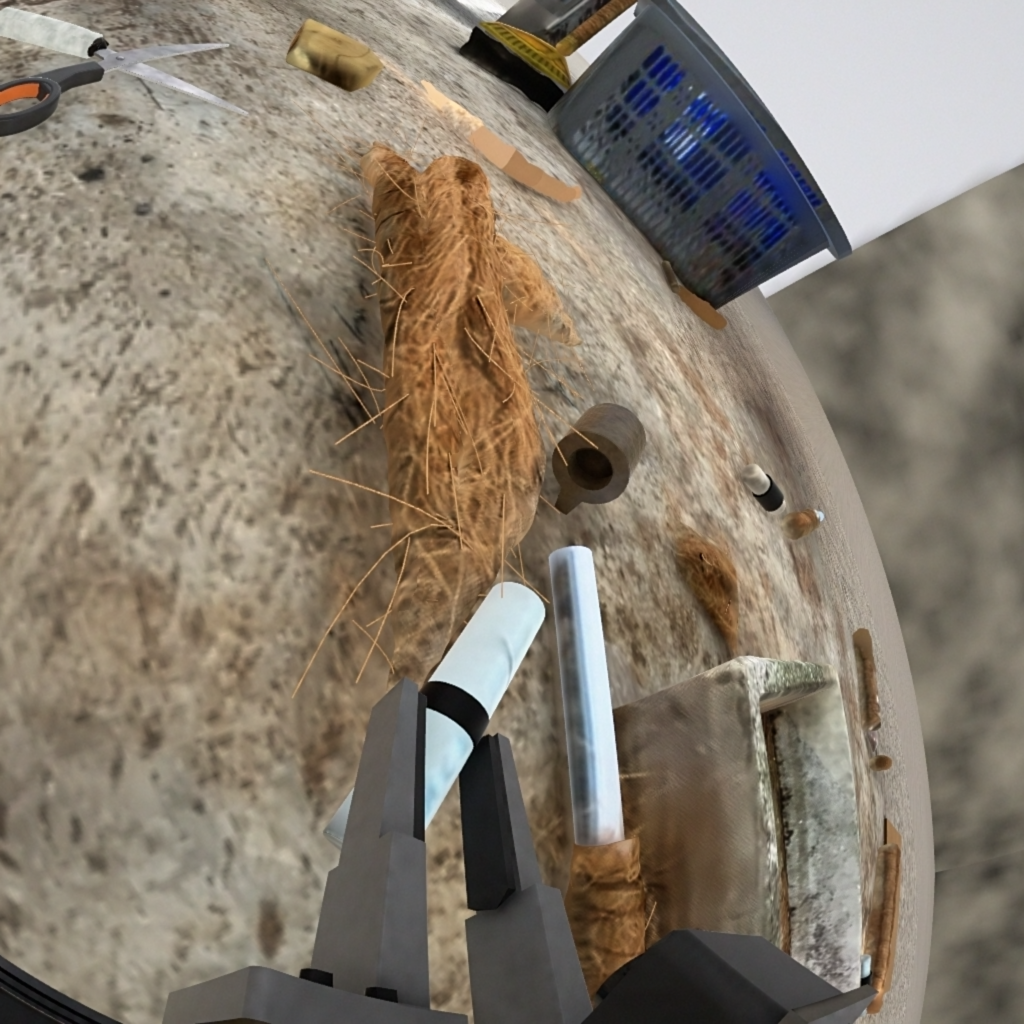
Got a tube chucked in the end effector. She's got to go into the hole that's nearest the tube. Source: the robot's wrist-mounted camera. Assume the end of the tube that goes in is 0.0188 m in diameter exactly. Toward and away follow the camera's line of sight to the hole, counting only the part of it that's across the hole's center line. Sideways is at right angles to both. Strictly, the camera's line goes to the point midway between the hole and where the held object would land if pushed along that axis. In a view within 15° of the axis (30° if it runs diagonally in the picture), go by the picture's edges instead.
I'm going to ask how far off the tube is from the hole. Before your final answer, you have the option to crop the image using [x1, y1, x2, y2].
[300, 400, 780, 880]
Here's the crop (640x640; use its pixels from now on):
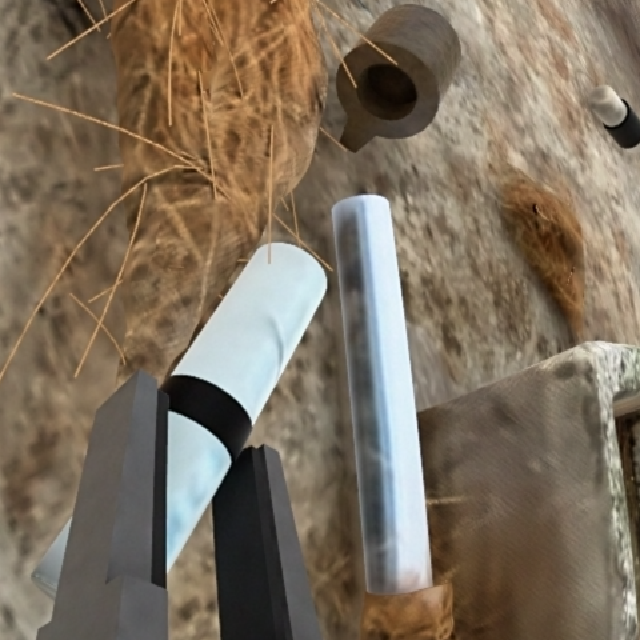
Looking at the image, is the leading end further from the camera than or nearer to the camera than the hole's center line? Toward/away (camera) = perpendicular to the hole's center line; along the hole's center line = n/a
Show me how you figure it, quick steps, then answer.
Leading end at (289, 273), hole at (386, 92)
Gap along the axis ≈ 86.5 mm
Pushed straight in, it lands at (395, 104)
Its miss has a component of 5.1 px further from the camera
Scale that way ≈ 2.55 px/mm
Offset = 5.1 / 2.55 = 2.0 mm
So: Further
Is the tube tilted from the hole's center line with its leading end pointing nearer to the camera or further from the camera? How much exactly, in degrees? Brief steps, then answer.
If it were straight, the tube would be seen about 49° from end-on
It's seen about 48° from end-on
Its rear end leans 49 - 48 = 1° nearer to the camera, so its leading end points further from the camera
So: Further, 1 deg
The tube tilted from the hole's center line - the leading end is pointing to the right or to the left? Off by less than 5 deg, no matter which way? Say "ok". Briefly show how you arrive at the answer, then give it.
Leading end at (289, 273)
50 mm back along its center line: (187, 438)
If it were straight, that would be at (182, 437)
The difference has a component of 5.1 px to the right
At about 5.27 px/mm, that's 5.1 / 5.27 = 1.0 mm
Its rear end leans asin(1.0 / 50) = 1° that way, so its leading end points to the left
So: ok
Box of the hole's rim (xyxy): [356, 63, 417, 120]
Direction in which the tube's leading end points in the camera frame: [0.39, -0.51, 0.77]
